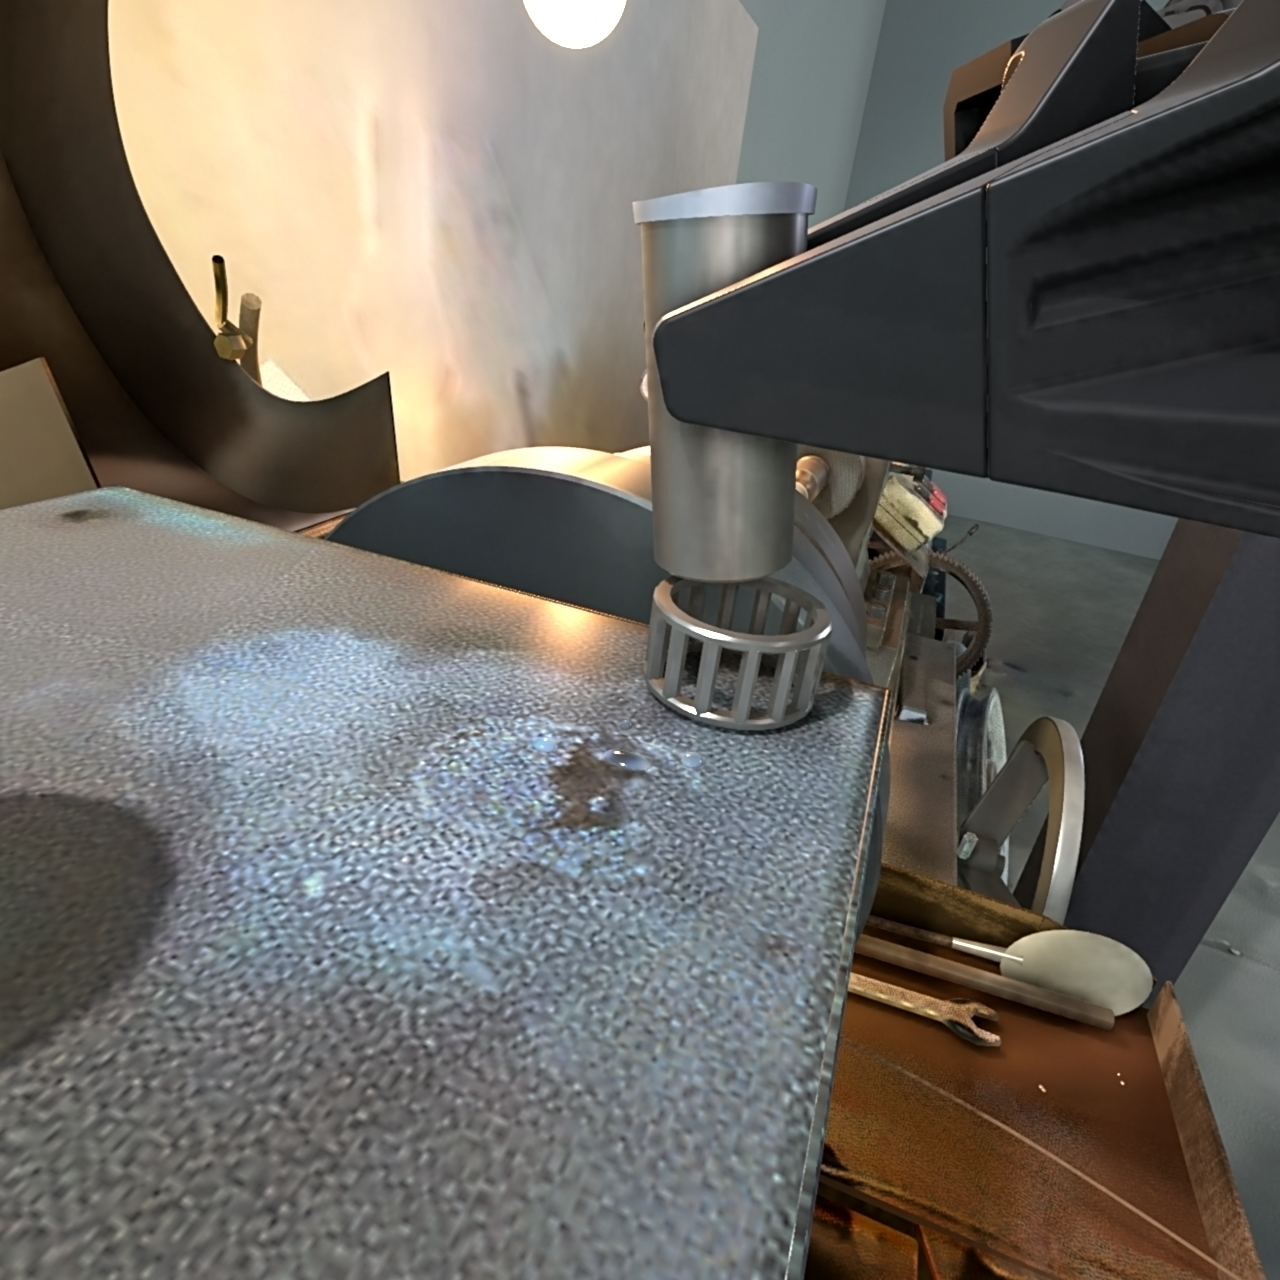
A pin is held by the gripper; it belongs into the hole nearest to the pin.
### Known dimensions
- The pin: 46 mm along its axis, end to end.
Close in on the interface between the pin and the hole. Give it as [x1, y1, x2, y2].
[460, 80, 1120, 740]
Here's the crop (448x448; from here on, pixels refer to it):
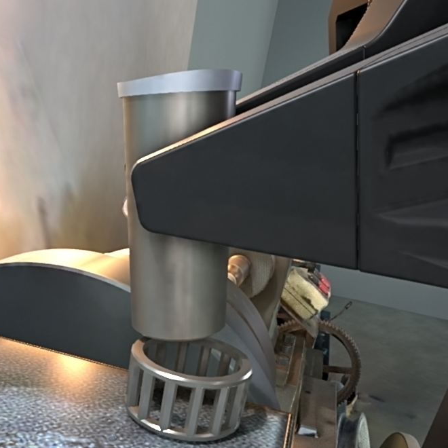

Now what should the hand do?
Tilt the pin's back end 9° to the right, pivoting on its leading end. Move the pin 3.9 mm to the right and 7.3 mm toward the viewer. Then push it straight in.

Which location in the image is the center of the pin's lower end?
[178, 324]

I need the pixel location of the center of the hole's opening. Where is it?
[192, 354]

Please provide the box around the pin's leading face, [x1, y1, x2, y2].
[132, 309, 225, 342]

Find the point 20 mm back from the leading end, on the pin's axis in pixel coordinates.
[178, 228]

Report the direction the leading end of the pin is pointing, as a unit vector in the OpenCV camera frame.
[0.05, 0.89, 0.45]

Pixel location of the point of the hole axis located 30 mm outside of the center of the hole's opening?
[221, 199]

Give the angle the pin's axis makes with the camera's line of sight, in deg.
69

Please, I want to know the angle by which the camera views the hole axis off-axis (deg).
68

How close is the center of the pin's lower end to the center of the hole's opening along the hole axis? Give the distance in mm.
3.3 mm

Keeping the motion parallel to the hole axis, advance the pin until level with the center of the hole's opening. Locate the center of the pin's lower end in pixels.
[175, 338]
